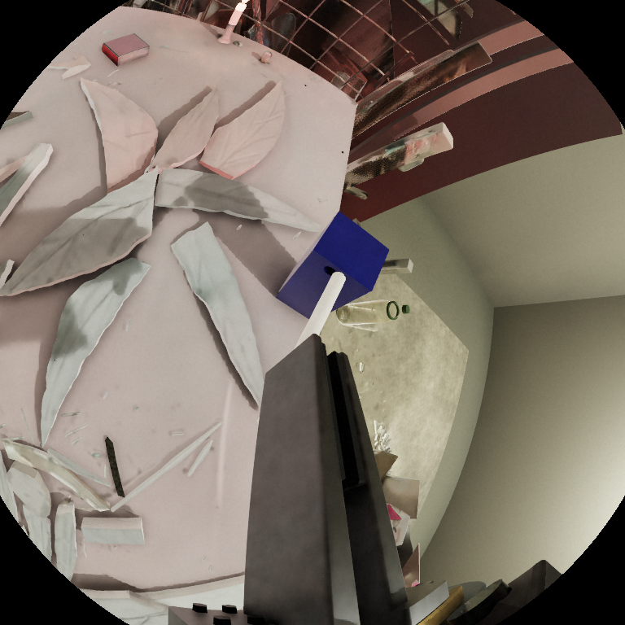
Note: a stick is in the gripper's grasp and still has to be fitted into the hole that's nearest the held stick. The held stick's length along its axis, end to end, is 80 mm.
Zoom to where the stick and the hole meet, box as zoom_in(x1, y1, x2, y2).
zoom_in(300, 220, 400, 320)
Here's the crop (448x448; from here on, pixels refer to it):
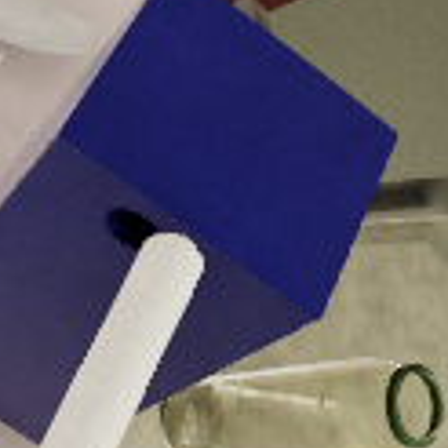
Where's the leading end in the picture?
(179, 244)
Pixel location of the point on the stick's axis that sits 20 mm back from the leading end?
(104, 395)
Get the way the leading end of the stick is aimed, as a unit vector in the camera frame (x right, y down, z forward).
[0.43, -0.84, 0.32]
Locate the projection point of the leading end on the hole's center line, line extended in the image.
(117, 257)
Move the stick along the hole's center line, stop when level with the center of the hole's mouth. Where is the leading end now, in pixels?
(194, 215)
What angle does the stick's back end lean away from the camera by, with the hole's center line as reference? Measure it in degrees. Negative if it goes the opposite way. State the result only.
3
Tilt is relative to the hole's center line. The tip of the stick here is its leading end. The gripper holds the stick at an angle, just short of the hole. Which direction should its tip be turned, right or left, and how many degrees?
Right, 2 degrees
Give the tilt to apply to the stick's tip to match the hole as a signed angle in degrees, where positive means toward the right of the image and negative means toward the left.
+2°
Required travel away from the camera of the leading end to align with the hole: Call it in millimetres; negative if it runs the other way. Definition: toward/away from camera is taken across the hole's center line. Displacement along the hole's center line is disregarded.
9.1
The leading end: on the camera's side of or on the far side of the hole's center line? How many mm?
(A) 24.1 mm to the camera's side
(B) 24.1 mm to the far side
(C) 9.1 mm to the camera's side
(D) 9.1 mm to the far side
C
